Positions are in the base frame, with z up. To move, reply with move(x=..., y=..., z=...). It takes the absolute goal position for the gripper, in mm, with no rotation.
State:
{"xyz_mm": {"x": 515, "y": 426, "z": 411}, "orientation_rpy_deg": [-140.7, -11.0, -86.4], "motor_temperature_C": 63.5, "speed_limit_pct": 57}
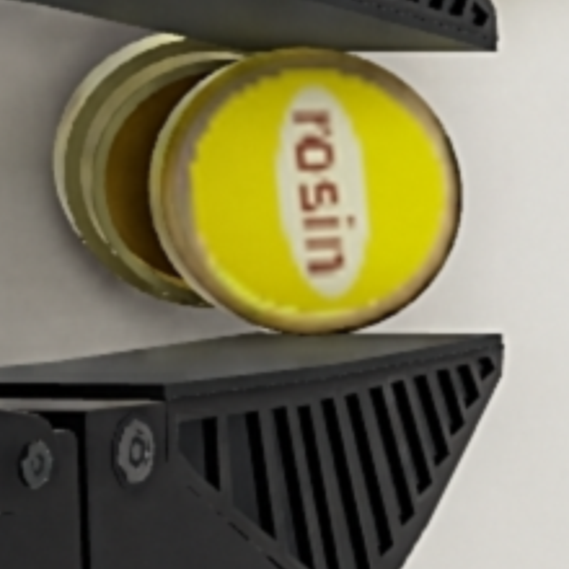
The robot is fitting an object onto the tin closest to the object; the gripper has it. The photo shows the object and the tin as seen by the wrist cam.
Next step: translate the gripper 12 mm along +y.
move(x=515, y=438, z=411)
